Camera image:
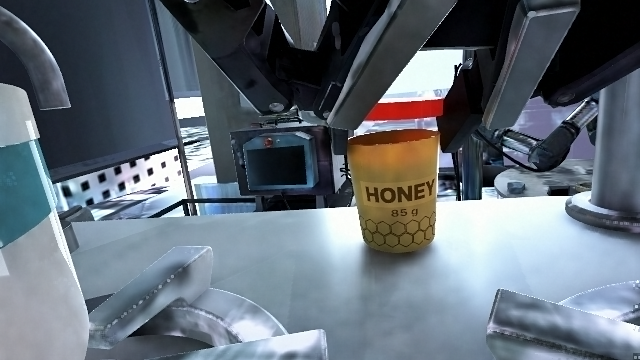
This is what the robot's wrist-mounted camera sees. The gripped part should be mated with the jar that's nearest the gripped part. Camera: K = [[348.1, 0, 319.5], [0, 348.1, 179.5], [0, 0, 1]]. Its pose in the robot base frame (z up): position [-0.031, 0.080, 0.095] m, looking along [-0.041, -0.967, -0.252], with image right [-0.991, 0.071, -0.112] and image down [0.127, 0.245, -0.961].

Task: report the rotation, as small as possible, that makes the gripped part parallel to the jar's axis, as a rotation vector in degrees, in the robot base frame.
[0, 3, 0]
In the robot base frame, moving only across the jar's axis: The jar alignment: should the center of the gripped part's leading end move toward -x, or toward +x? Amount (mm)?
2 mm +x
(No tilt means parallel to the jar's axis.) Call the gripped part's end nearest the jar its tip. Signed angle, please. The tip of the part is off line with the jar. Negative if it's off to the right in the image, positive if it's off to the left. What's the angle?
3°
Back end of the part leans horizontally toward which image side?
Right
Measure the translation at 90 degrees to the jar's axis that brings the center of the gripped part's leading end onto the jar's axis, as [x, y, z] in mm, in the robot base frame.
[2.0, 6.8, 0.0]
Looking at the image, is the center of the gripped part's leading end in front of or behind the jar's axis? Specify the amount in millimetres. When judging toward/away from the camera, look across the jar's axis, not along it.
Hard to tell from this view: somewhere between 3 mm in front and 11 mm behind. I'd look again from closer, or from another side.
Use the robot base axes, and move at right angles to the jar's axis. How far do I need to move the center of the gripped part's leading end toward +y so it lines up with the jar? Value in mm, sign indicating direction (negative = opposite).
7
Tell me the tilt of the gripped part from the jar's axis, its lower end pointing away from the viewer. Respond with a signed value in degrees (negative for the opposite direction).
-1
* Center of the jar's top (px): [390, 135]
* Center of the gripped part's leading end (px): [390, 115]
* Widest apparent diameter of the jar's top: 97 px
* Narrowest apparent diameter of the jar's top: 14 px
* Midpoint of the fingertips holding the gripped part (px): [390, 137]
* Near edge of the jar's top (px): [391, 143]
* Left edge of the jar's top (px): [344, 139]
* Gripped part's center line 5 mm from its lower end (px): [390, 105]
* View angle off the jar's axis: 81°
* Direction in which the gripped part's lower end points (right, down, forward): [0.05, 0.97, 0.25]
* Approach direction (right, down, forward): [0.11, 0.96, 0.25]
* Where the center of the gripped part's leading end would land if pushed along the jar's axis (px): [391, 133]
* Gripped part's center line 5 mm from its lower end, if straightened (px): [389, 105]
